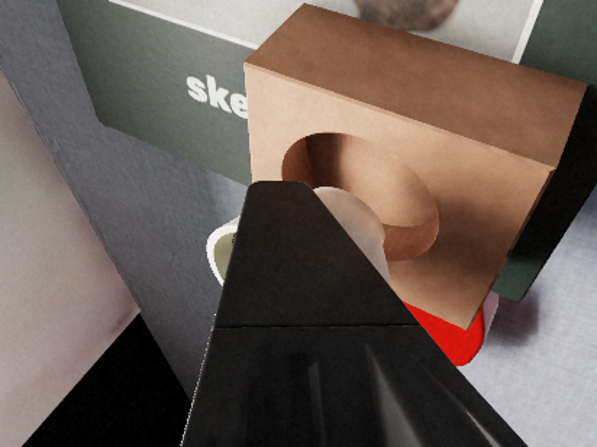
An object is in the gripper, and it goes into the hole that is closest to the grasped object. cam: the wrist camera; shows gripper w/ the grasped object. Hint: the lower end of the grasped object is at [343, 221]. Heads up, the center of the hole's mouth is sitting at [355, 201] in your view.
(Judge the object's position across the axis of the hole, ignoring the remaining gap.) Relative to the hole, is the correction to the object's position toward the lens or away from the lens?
Toward the lens
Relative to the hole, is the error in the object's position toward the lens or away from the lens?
Away from the lens
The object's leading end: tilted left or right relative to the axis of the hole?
right
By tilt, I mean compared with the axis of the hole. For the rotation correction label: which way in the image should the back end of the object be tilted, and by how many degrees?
Right, 2°
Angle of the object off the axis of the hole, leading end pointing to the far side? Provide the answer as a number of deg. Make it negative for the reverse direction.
-1
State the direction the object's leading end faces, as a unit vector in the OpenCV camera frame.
[0.54, -0.67, 0.51]
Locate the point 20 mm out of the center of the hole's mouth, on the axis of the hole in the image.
[314, 265]
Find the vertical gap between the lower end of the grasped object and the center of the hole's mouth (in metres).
0.005
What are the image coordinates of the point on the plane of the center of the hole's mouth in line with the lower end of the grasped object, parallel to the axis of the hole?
[353, 206]
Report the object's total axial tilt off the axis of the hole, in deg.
2
